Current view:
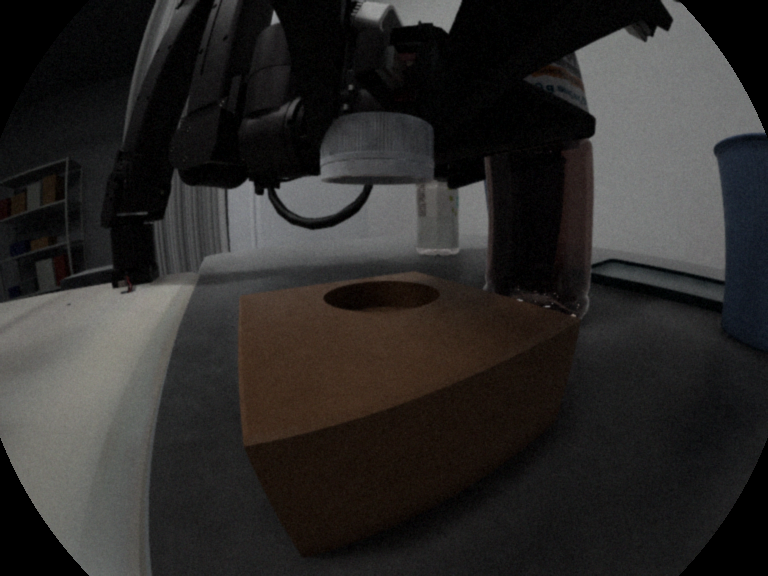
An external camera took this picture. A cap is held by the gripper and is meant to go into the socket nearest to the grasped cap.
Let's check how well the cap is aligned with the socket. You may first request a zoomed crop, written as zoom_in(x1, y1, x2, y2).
zoom_in(230, 90, 480, 340)
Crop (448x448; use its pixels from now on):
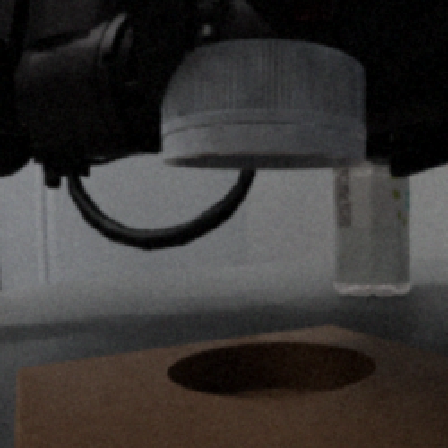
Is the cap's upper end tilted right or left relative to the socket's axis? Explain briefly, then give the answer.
Leading end at [263, 162]
10 mm back along its center line: [263, 98]
If it were straight, that would be at [261, 99]
The difference has a component of 2.4 px right
At about 6.68 px/mm, that's 2.4 / 6.68 = 0.4 mm
Its upper end leans asin(0.4 / 10) = 2° that way, so its leading end points left
Final answer: Right
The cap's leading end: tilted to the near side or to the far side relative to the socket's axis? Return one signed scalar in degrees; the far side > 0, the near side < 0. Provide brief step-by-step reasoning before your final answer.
If it were straight, the cap would be seen about 98° from end-on
It's seen about 95° from end-on
Its upper end leans 98 - 95 = 3° to the near side, so its leading end points to the far side
Final answer: 3
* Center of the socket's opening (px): [271, 364]
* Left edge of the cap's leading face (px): [164, 165]
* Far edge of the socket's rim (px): [270, 342]
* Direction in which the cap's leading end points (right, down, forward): [-0.01, 0.96, 0.29]
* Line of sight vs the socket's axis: 75 deg
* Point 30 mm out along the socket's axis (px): [264, 170]
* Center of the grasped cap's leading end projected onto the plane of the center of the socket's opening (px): [270, 365]
